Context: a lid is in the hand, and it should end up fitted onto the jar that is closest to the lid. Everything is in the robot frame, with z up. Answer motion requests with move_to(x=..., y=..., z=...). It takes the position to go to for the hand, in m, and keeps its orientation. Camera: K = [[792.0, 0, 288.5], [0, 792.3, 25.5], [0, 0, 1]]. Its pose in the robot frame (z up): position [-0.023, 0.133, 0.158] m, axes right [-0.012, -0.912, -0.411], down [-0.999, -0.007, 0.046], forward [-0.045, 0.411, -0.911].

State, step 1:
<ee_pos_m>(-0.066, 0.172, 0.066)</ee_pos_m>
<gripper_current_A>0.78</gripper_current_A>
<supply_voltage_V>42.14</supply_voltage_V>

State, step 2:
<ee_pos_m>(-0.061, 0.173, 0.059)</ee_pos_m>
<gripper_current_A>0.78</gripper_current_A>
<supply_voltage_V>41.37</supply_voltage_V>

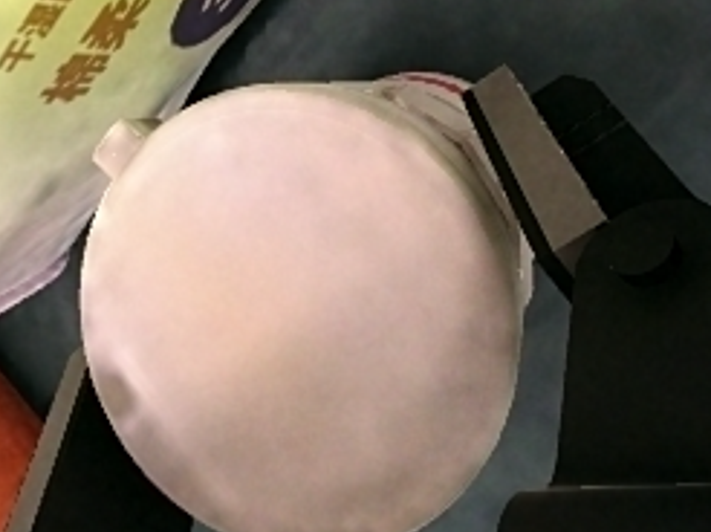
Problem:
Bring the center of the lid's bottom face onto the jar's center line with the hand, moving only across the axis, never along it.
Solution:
move_to(x=-0.063, y=0.174, z=0.059)
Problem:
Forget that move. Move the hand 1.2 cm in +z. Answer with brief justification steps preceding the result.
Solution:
Now at (-0.061, 0.173, 0.059)
Move by (0.000, 0.000, 0.012)
x: -0.061 + 0.000 = -0.061
y: 0.173 + 0.000 = 0.173
z: 0.059 + 0.012 = 0.071
=> move_to(x=-0.061, y=0.173, z=0.071)
